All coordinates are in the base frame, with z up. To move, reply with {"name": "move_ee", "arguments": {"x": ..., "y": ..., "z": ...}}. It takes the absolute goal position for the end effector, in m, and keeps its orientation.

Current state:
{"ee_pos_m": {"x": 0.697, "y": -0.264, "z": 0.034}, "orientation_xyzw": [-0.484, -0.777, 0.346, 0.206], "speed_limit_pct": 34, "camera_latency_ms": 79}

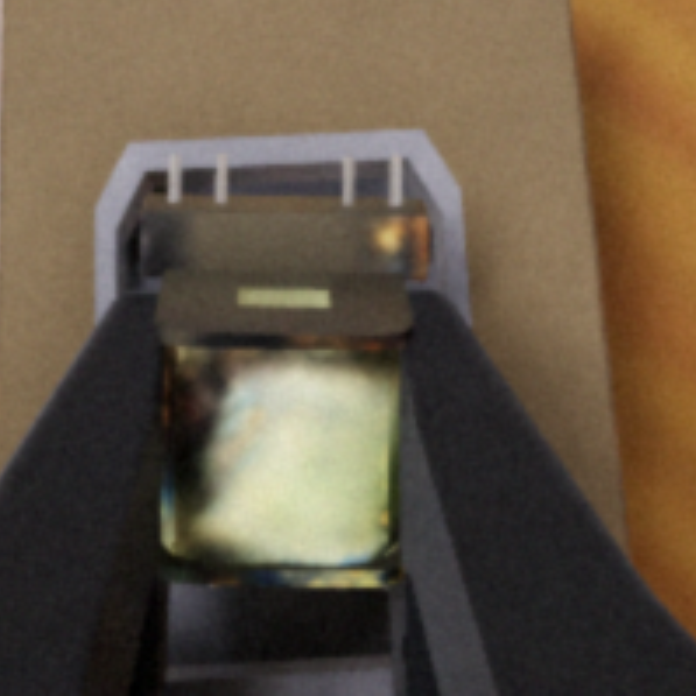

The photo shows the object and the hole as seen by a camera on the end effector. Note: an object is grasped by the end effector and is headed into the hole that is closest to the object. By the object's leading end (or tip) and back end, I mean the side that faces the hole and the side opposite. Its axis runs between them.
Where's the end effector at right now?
{"x": 0.697, "y": -0.264, "z": 0.034}

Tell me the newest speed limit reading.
34%

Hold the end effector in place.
{"name": "move_ee", "arguments": {"x": 0.697, "y": -0.264, "z": 0.034}}
